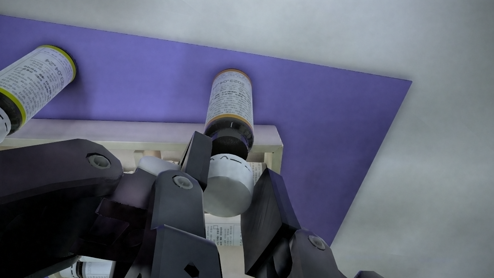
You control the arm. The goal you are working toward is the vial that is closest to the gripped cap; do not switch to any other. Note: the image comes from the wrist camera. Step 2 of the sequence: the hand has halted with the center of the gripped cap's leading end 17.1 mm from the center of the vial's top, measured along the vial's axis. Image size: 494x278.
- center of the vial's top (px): (227, 152)
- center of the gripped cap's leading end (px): (227, 173)
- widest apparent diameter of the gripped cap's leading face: 52 px
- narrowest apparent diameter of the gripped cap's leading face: 39 px
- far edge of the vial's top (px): (226, 168)
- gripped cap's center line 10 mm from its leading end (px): (224, 191)
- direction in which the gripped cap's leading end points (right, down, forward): [0.06, -0.57, 0.82]
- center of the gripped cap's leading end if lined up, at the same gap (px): (225, 178)
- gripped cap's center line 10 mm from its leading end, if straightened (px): (226, 191)
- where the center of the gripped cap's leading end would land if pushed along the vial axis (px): (228, 148)
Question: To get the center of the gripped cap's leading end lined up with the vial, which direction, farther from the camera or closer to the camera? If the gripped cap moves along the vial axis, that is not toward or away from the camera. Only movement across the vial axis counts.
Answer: farther
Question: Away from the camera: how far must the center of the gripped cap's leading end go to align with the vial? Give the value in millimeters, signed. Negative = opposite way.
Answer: 2.3
